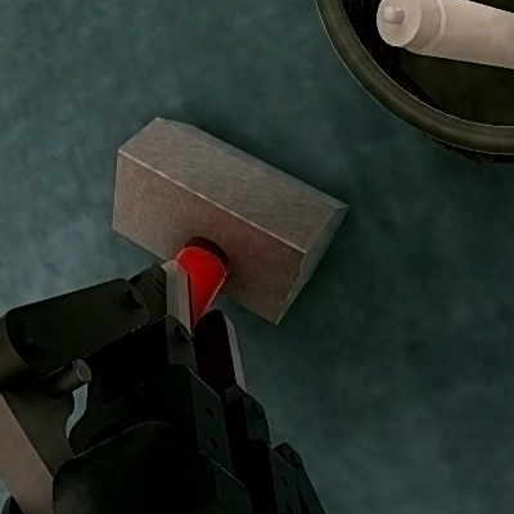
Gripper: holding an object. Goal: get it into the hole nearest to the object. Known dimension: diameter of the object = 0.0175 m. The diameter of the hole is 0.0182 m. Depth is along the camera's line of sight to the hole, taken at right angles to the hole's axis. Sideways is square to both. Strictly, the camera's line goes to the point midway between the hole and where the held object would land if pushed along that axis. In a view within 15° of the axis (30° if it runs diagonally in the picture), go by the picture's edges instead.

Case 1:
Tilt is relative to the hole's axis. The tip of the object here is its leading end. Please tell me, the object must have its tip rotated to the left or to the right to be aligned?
To the right.
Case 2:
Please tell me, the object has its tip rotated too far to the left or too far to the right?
Too far to the left.
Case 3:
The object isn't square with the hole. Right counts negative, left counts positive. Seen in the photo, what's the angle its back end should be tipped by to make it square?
6.0°
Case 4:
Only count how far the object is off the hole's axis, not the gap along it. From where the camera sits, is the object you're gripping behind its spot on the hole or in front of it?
Behind
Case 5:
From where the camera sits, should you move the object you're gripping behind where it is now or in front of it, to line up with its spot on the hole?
In front
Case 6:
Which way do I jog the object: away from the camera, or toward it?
toward
